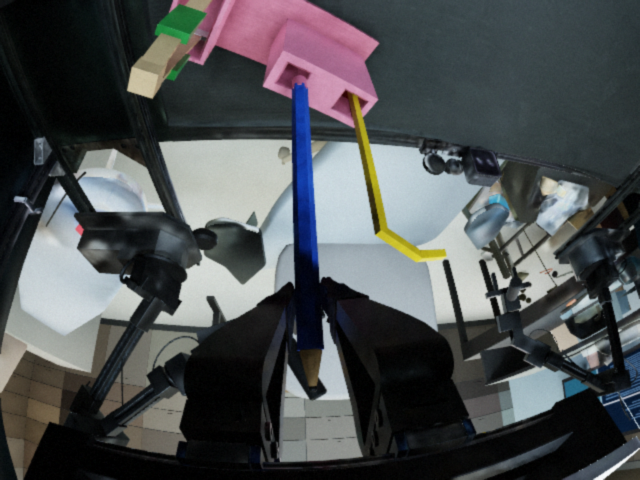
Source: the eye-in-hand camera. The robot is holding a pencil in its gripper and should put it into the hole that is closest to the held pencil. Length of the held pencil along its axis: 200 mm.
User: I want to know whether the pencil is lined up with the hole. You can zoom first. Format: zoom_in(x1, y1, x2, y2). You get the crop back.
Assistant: zoom_in(240, 30, 340, 130)
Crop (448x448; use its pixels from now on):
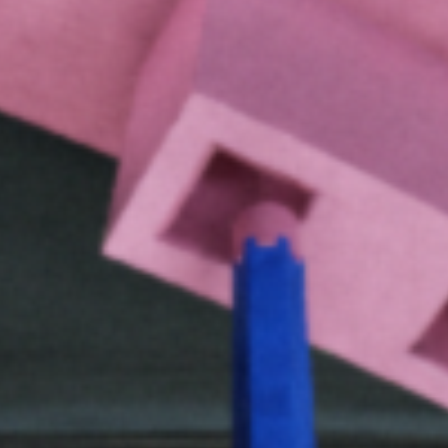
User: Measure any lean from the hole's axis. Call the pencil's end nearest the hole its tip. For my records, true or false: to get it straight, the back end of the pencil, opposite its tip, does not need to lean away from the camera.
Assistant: True
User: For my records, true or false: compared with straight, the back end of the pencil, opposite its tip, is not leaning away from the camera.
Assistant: False
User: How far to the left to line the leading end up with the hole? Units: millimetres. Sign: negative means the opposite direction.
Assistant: +4.9
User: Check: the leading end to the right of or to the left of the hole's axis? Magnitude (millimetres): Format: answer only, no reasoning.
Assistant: Right, 4.9 mm
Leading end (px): (266, 225)
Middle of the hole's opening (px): (236, 215)
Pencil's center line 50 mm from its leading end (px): (272, 425)
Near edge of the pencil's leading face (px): (268, 199)
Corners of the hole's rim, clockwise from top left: (211, 143), (319, 194), (260, 282), (156, 237)
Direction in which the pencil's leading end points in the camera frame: [-0.06, -0.89, 0.45]
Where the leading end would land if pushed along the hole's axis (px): (267, 213)
